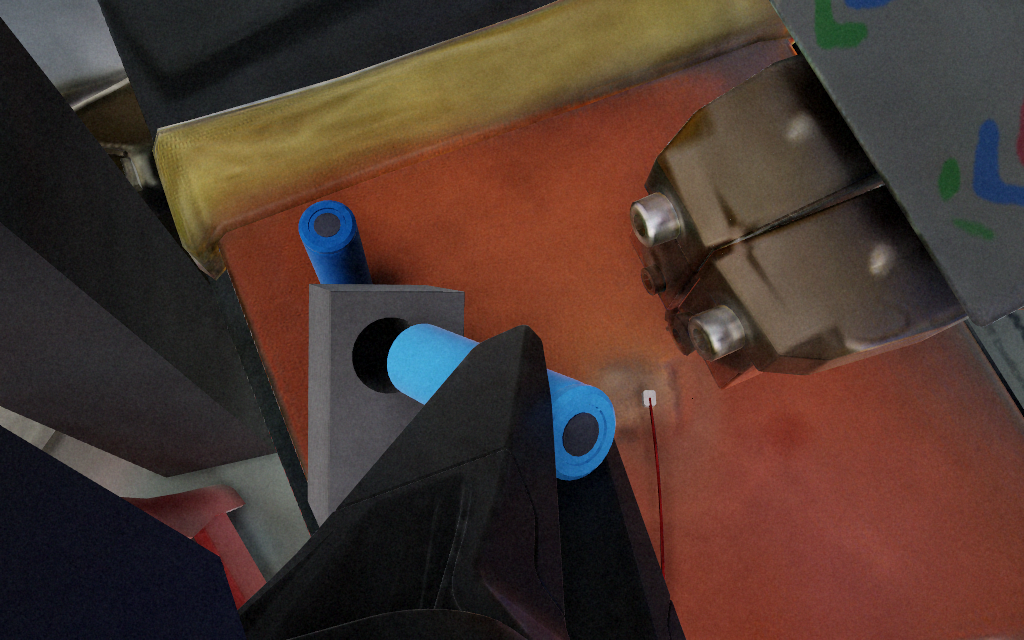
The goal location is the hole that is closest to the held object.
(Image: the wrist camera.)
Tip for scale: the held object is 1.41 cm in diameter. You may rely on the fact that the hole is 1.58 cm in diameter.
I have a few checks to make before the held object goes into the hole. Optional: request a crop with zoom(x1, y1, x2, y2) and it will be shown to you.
zoom(330, 270, 480, 420)
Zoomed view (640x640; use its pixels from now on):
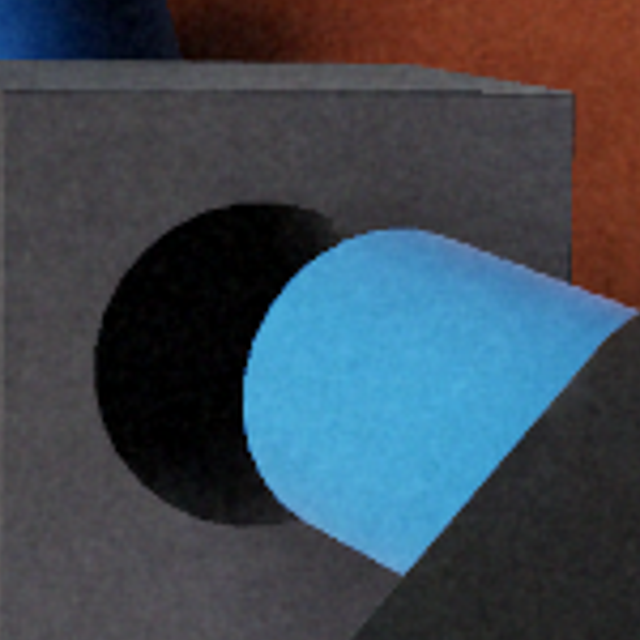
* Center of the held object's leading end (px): (377, 379)
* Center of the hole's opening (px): (258, 365)
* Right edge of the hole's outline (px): (417, 357)
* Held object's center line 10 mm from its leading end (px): (487, 430)
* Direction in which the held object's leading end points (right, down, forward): [-0.56, -0.18, 0.81]
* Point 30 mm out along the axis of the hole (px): (421, 456)
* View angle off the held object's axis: 31 degrees

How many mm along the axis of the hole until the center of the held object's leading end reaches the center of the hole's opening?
Unclear when looking along the axis: probably 11 to 29 mm. A look from the side would settle it.
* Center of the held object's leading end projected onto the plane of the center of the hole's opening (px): (306, 343)

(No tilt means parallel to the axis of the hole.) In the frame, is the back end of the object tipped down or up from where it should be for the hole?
down

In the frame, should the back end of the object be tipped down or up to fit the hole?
up

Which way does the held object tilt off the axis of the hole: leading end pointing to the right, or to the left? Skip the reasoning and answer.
Left
